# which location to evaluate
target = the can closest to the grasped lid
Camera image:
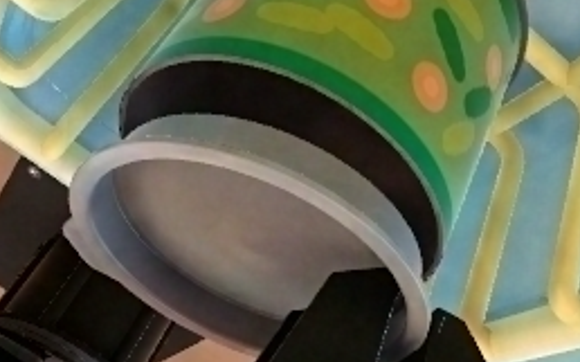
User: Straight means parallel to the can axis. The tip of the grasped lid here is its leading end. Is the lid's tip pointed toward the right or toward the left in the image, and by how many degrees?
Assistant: Toward the left, 4°

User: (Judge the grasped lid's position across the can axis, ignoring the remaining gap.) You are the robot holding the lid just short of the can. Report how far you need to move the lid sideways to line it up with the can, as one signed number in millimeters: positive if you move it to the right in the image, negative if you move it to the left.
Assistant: -1.5 mm

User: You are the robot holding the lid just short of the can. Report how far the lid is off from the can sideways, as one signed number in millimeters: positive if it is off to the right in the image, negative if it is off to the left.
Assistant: +1.5 mm

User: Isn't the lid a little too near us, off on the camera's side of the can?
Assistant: No

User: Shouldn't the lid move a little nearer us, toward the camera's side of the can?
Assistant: Yes

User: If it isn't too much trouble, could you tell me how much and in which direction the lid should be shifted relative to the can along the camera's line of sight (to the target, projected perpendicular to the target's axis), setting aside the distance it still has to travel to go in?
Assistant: 3.8 mm toward the camera
